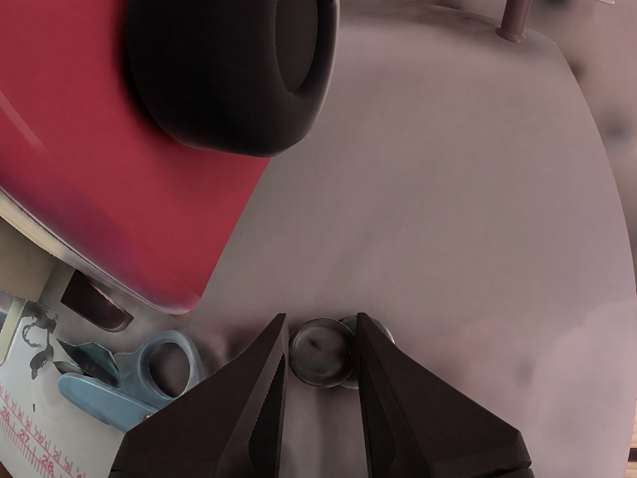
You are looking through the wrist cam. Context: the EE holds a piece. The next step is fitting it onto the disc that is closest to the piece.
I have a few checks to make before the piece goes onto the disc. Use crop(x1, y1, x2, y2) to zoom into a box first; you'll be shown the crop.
crop(190, 240, 420, 470)
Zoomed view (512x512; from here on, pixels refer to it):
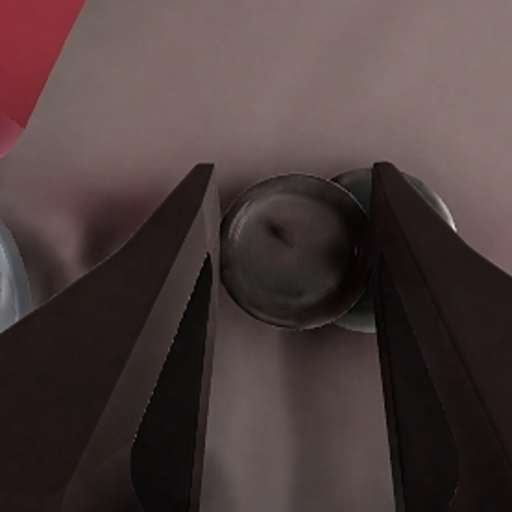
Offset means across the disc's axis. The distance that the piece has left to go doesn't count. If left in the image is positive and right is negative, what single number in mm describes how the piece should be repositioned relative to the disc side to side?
-13.3 mm
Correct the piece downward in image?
No
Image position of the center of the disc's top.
(373, 247)
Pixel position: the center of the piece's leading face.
(295, 252)
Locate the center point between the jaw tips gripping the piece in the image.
(294, 191)
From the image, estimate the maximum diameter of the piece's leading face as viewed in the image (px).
158 px
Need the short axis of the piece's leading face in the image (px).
152 px
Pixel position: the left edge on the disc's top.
(288, 249)
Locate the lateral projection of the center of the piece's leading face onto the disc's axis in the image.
(374, 243)
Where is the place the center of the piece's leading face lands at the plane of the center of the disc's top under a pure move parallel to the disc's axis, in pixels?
(296, 255)
